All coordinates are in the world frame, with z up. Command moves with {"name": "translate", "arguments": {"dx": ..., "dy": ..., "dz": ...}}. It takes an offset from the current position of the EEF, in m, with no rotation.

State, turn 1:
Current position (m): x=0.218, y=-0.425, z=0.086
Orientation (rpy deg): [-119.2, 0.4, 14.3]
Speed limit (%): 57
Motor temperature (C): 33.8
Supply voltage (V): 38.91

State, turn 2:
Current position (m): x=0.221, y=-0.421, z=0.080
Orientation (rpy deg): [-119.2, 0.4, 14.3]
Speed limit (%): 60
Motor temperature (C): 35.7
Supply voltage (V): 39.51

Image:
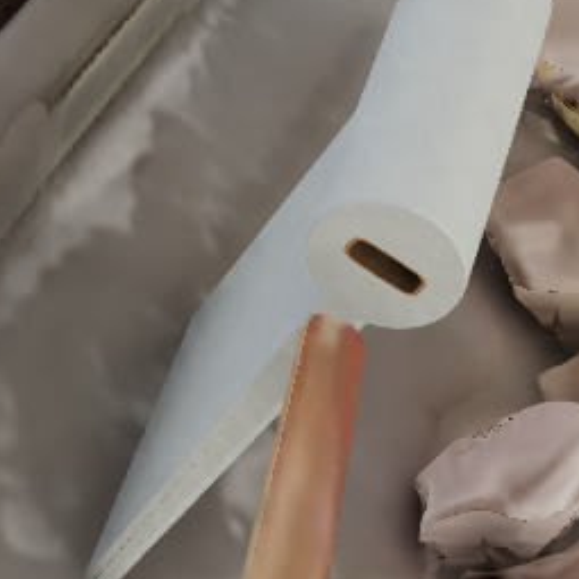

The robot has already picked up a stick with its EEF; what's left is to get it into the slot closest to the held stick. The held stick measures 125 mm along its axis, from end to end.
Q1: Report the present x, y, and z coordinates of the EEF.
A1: x=0.221, y=-0.421, z=0.080
